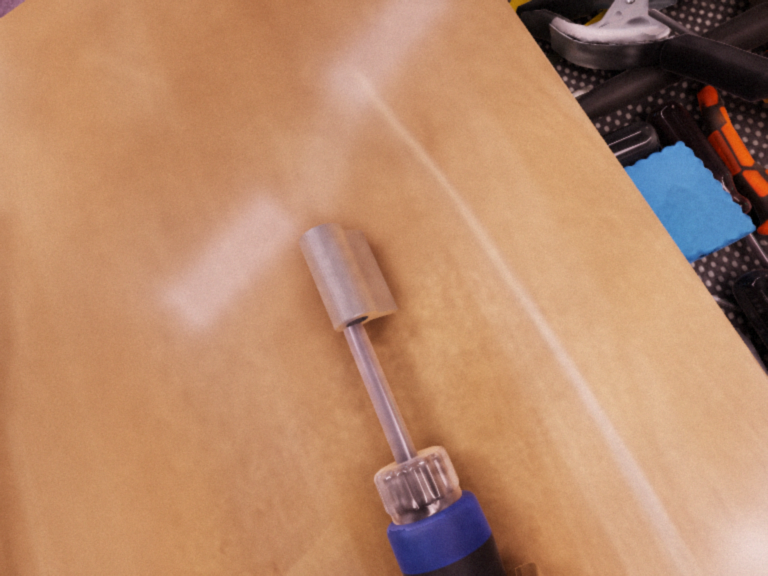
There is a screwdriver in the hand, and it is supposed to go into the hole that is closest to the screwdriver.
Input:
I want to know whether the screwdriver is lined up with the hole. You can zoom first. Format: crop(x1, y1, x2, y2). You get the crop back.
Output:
crop(320, 300, 420, 400)
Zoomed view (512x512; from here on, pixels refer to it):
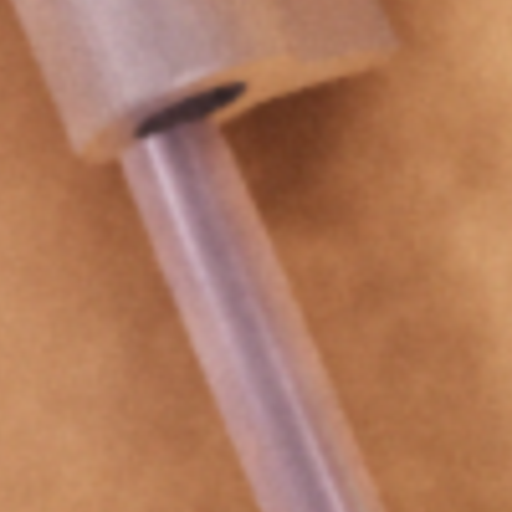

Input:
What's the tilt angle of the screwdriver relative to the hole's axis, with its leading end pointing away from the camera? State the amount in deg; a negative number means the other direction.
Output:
0
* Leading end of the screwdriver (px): (167,140)
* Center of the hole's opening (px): (191,110)
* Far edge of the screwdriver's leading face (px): (172,149)
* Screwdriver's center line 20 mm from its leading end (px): (272,391)
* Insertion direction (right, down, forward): [-0.40, -0.88, 0.25]
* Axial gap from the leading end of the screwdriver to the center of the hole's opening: 1.3 mm
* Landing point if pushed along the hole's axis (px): (161,124)
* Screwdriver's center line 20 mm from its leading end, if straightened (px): (274,390)
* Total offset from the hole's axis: 2.5 mm
